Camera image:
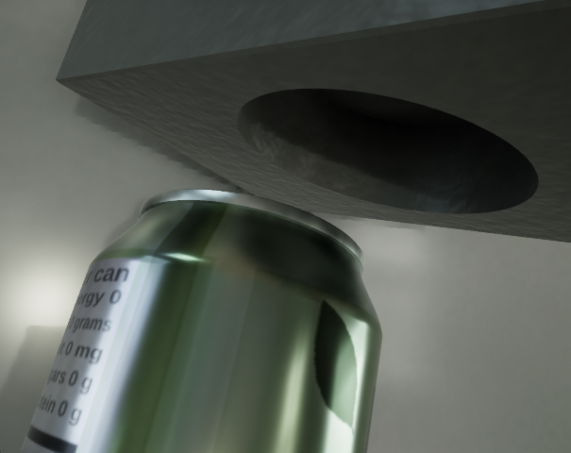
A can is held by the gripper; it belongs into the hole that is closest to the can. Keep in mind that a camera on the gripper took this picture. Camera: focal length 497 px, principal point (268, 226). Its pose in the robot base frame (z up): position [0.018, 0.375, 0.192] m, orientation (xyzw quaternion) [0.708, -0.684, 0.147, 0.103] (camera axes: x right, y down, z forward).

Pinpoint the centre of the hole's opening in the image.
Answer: (375, 163)
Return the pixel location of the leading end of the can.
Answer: (252, 242)
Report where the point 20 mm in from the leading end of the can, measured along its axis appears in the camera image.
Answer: (231, 324)
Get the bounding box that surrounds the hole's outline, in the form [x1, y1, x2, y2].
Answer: [236, 88, 537, 213]
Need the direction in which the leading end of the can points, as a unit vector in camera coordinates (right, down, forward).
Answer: [0.22, -0.90, 0.37]
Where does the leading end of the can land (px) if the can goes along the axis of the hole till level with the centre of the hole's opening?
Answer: (284, 137)
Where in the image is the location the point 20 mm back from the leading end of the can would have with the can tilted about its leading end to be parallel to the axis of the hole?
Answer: (226, 324)
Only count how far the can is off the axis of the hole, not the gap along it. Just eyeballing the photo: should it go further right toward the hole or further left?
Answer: It should go further right.
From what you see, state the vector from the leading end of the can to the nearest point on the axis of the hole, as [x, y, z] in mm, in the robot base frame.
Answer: [-6.2, -20.9, 8.0]
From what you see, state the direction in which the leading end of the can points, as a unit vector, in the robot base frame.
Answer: [0.93, -0.29, -0.22]
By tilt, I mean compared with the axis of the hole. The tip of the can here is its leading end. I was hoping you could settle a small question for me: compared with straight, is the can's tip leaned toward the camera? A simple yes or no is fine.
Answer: No
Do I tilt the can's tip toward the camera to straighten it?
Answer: Yes.
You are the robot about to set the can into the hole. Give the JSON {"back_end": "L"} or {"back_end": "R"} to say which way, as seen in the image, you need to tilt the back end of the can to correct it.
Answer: {"back_end": "L"}
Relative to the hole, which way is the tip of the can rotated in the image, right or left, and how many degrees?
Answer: Left, 4 degrees
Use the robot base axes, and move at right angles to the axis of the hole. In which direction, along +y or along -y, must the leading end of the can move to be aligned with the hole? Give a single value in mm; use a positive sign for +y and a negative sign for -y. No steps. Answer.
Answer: -21
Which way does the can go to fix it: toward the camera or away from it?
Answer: Away from the camera, 1 mm.
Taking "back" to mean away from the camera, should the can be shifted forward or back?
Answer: back
